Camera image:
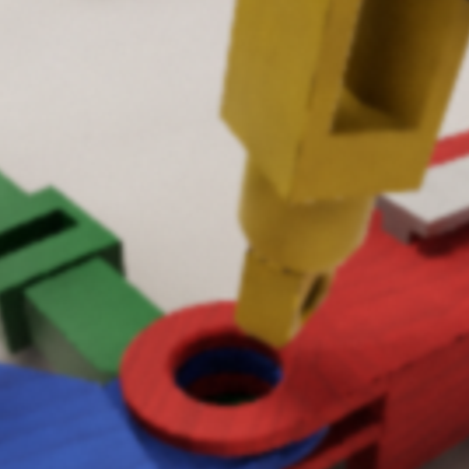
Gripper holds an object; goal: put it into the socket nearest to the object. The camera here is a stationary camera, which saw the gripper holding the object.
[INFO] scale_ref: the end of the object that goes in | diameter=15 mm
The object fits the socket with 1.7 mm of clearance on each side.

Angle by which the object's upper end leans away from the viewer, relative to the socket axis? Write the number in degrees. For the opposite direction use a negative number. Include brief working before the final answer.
If it were straight, the object would be seen about 52° from end-on
It's seen about 48° from end-on
Its upper end leans 52 - 48 = 4° toward the viewer, so its leading end points away from the viewer
Final answer: -4
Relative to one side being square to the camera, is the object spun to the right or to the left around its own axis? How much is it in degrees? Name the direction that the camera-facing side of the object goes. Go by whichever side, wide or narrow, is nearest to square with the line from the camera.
left, 19°
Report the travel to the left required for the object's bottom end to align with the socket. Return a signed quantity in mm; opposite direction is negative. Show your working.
Leading end at [279, 320], socket at [227, 364]
Gap along the axis ≈ 10.3 mm
Pushed straight in, it lands at [278, 369]
Its miss has a component of 50.4 px to the right
Scale that way ≈ 6.14 px/mm
Offset = 50.4 / 6.14 = 8.2 mm
Final answer: 8.2
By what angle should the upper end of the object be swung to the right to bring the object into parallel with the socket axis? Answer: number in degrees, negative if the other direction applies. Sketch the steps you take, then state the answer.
Leading end at [279, 320]
30 mm back along its center line: [315, 159]
If it were straight, that would be at [285, 149]
The difference has a component of 29.4 px to the right
At about 7.63 px/mm, that's 29.4 / 7.63 = 3.9 mm
Its upper end leans asin(3.9 / 30) = 7° that way, so its leading end points to the left
Final answer: -7
